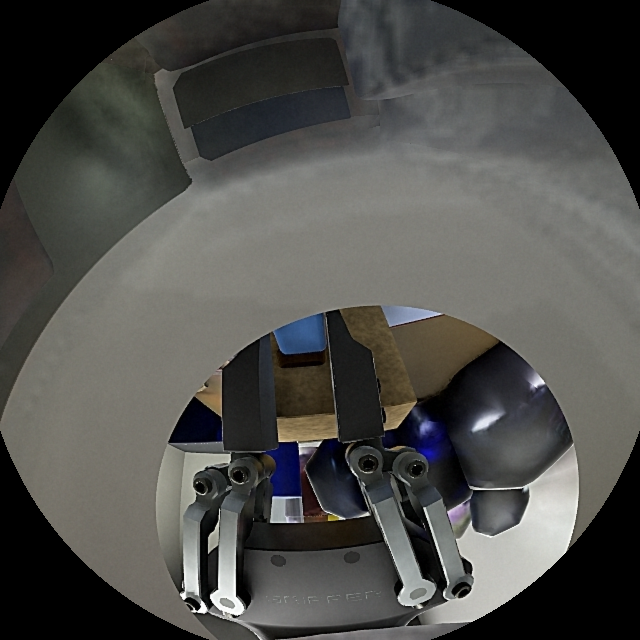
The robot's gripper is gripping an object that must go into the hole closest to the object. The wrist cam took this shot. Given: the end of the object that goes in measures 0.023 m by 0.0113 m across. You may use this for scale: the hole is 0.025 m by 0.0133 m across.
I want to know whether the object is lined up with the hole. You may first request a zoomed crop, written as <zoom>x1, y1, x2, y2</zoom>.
<zoom>250, 300, 350, 400</zoom>
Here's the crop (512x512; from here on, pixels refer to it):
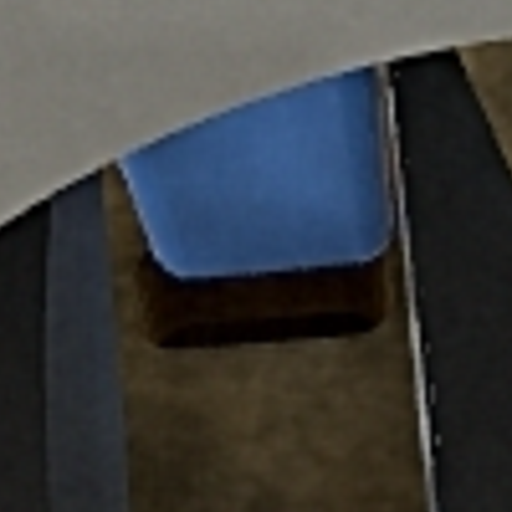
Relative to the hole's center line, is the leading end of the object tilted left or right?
right
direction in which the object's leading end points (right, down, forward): [0.08, 0.66, 0.75]
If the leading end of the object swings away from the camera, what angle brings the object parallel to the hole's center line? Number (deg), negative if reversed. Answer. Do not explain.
-3
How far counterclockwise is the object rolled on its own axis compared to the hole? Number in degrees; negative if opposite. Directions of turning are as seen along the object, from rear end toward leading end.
-1
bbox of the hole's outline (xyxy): [132, 227, 391, 348]
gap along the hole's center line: 2 mm
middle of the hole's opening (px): [261, 286]
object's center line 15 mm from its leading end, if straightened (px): [267, 131]
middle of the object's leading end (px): [278, 238]
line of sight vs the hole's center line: 37 degrees
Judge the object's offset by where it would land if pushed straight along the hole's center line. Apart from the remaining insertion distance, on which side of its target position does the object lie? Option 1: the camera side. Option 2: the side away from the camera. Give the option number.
2
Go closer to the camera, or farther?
Closer.
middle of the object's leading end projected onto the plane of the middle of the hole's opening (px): [279, 248]
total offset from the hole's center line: 5 mm
